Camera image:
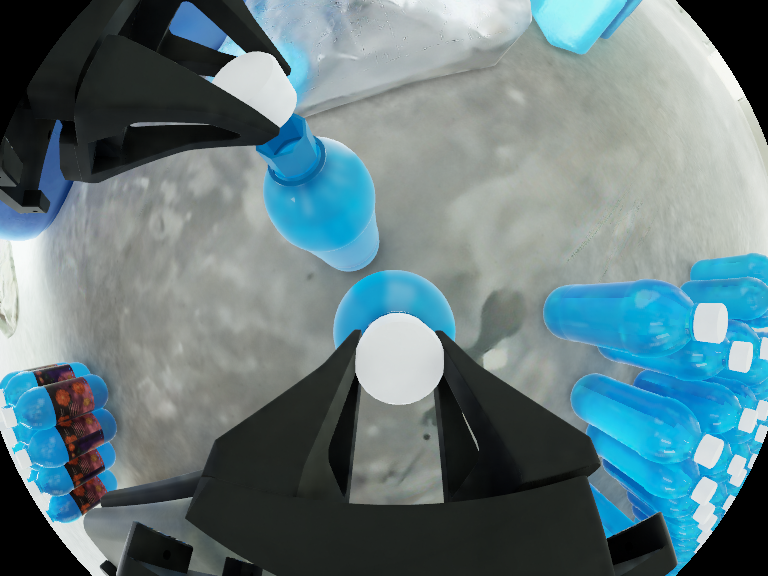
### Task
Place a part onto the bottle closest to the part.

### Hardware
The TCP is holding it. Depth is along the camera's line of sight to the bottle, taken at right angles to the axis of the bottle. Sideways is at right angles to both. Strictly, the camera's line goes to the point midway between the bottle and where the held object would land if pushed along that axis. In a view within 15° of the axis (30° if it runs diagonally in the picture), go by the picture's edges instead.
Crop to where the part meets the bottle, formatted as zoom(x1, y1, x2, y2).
zoom(190, 20, 350, 180)
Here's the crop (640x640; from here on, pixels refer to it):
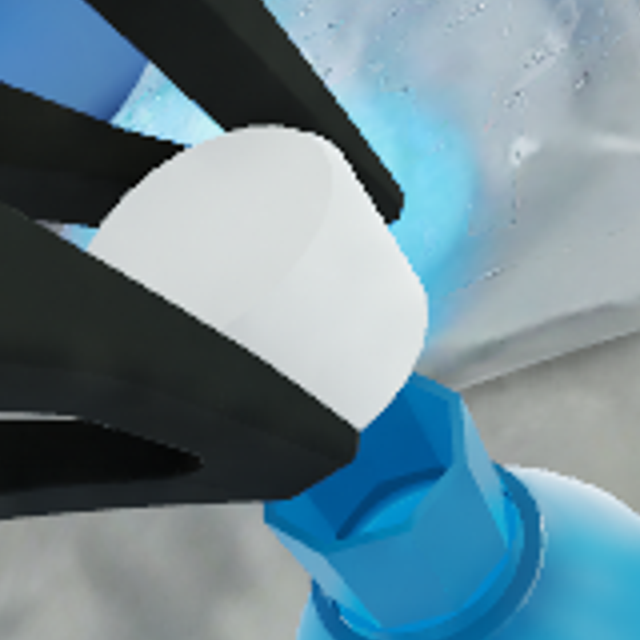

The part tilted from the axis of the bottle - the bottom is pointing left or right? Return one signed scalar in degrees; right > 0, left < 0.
5

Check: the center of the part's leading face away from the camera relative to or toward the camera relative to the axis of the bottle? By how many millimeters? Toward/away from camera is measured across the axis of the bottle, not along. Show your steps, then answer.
Bottom at [298, 352], bottle at [361, 455]
Gap along the axis ≈ 6.5 mm
Pushed straight on, it lands at [317, 383]
Its miss has a component of 84.3 px away from the camera
Scale that way ≈ 6.21 px/mm
Offset = 84.3 / 6.21 = 13.6 mm
=> Away, 13.6 mm
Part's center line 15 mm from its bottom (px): [237, 282]
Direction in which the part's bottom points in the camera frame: [0.06, -0.05, 1.00]
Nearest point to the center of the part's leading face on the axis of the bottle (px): [341, 424]
